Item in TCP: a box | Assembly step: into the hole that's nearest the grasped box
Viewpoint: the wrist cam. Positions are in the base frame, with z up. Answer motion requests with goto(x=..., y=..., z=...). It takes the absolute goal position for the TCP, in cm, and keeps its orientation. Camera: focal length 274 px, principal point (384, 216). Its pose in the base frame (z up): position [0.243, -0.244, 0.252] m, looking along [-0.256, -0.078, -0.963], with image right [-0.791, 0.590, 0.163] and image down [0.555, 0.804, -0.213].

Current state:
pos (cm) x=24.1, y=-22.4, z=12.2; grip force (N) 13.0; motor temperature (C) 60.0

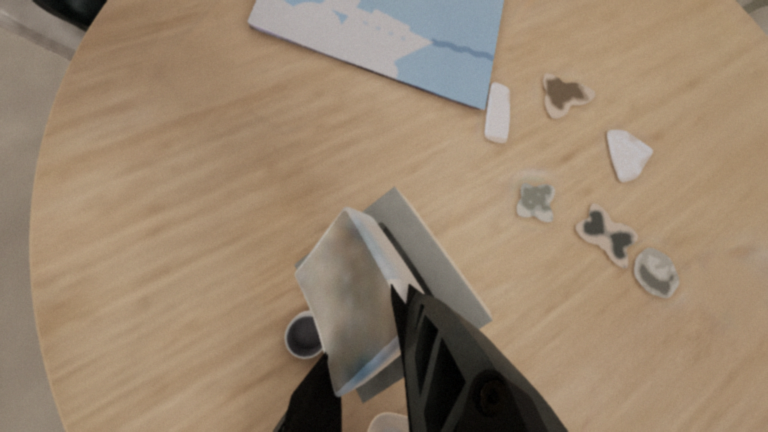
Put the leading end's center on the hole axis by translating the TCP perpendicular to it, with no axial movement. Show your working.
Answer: Now at x=24.1, y=-22.4, z=12.2
Move by x=0.4, y=-0.3, z=-0.2
x: 24.1 + 0.4 = 24.5
y: -22.4 - 0.3 = -22.7
z: 12.2 - 0.2 = 12.0
So: goto(x=24.5, y=-22.7, z=12.0)
